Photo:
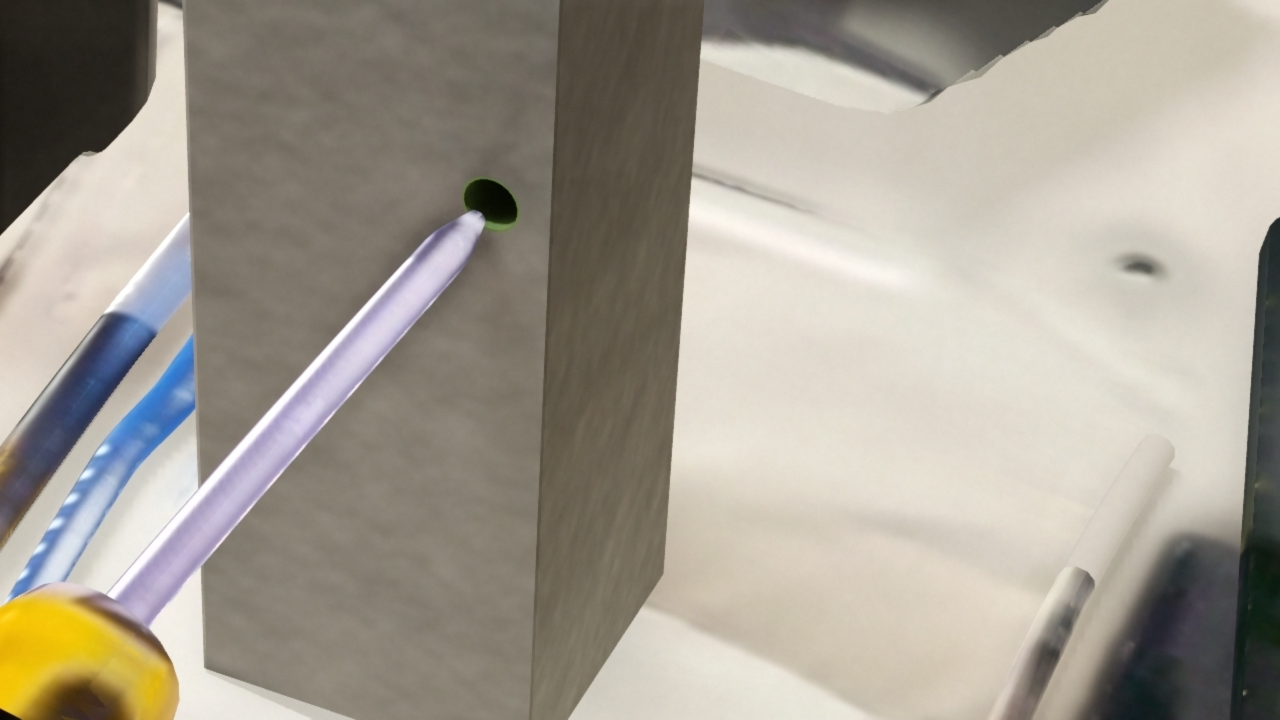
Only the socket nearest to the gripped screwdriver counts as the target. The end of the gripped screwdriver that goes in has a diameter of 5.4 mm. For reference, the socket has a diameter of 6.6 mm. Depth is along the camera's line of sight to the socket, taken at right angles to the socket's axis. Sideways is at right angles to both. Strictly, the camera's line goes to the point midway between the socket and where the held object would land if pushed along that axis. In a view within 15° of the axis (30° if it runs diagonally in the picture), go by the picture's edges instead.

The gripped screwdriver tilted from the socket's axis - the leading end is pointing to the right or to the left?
Right
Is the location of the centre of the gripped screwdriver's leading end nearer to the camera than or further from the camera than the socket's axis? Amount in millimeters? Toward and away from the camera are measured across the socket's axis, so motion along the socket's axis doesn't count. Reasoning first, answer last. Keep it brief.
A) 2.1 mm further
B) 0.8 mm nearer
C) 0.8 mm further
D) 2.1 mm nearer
Leading end at (476, 218), socket at (490, 204)
Gap along the axis ≈ 1.0 mm
Pushed straight in, it lands at (480, 213)
Its miss has a component of 13.6 px further from the camera
Scale that way ≈ 6.6 px/mm
Offset = 13.6 / 6.6 = 2.1 mm
Answer: A
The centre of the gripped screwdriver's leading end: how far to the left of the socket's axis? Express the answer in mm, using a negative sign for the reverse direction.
+0.2
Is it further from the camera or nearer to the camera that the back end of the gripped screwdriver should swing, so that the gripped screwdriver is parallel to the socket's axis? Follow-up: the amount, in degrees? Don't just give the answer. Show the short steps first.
Leading end at (476, 218)
50 mm back along its center line: (251, 470)
If it were straight, that would be at (269, 469)
The difference has a component of 12.6 px further from the camera
At about 6.64 px/mm, that's 12.6 / 6.64 = 1.9 mm
Its back end leans asin(1.9 / 50) = 2° that way, so its leading end points nearer to the camera
Answer: Nearer, 2°
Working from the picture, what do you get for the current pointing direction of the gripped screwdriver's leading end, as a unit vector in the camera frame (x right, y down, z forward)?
[0.43, -0.55, 0.72]
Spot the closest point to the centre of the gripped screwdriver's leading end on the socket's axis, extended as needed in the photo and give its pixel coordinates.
(486, 209)
